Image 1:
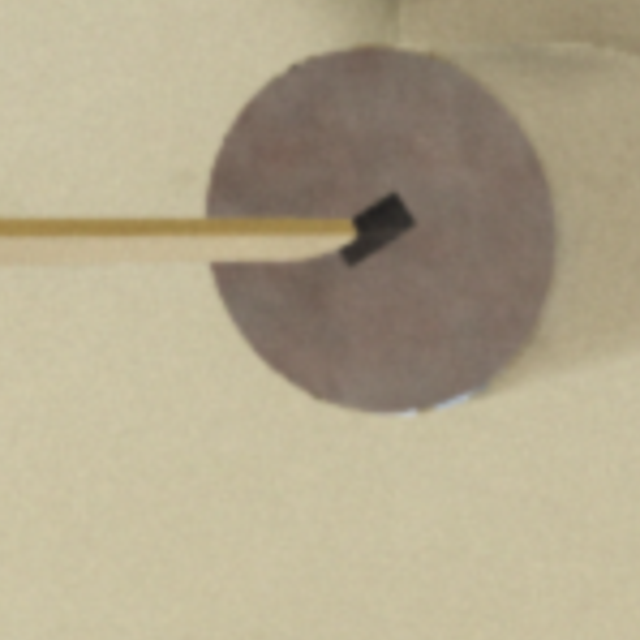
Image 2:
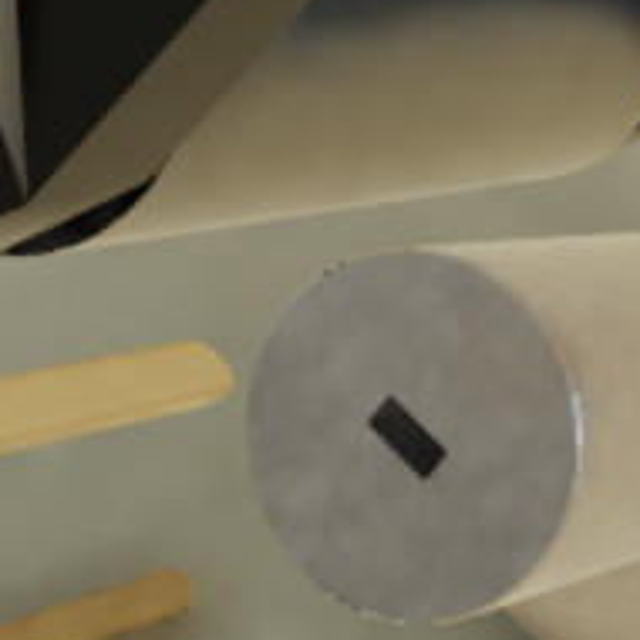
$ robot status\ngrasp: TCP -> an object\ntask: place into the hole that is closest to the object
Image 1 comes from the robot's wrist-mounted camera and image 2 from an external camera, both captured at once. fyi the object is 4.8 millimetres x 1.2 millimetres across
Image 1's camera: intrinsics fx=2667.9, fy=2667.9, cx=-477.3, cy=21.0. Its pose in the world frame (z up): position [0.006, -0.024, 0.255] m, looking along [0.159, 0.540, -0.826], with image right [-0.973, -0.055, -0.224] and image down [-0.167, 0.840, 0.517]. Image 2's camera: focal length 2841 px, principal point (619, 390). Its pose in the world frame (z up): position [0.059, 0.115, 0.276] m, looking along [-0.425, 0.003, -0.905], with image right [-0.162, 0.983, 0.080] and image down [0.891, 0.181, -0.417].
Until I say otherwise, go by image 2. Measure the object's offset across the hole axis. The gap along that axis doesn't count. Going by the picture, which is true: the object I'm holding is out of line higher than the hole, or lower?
higher
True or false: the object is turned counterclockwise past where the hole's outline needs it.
False
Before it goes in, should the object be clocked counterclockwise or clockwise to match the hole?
counterclockwise
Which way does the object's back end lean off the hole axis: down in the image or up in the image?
Down
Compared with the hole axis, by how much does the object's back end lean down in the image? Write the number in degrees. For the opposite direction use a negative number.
3
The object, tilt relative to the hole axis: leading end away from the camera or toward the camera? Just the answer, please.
Toward
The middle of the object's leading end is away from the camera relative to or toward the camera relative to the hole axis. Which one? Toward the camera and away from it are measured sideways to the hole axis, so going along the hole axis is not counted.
Away
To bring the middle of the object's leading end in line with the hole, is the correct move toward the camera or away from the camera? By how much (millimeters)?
1.4 mm toward
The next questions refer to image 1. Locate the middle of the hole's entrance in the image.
(372, 229)
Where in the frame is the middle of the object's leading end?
(336, 239)
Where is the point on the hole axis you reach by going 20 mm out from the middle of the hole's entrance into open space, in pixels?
(258, 244)
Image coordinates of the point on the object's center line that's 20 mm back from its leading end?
(193, 240)
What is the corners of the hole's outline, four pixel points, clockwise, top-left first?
(328, 235), (395, 190), (417, 224), (349, 268)
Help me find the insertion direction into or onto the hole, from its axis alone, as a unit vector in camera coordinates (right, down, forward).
[0.66, 0.01, 0.75]
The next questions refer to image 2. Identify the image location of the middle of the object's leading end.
(219, 367)
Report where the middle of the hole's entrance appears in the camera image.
(407, 437)
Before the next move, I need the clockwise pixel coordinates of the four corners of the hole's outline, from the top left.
(389, 393), (448, 453), (424, 482), (366, 422)
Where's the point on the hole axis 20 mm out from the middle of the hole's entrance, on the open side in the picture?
(276, 463)
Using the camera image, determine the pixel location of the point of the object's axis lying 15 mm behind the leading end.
(92, 395)
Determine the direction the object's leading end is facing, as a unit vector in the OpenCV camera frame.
[0.43, -0.13, 0.90]
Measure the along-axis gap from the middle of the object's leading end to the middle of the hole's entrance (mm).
23.1
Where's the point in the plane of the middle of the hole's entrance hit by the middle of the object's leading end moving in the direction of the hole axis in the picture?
(375, 346)
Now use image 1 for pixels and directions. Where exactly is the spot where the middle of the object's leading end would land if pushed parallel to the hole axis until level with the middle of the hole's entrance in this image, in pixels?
(465, 222)
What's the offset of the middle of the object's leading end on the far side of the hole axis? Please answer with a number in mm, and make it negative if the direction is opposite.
-7.5
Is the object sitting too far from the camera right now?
No
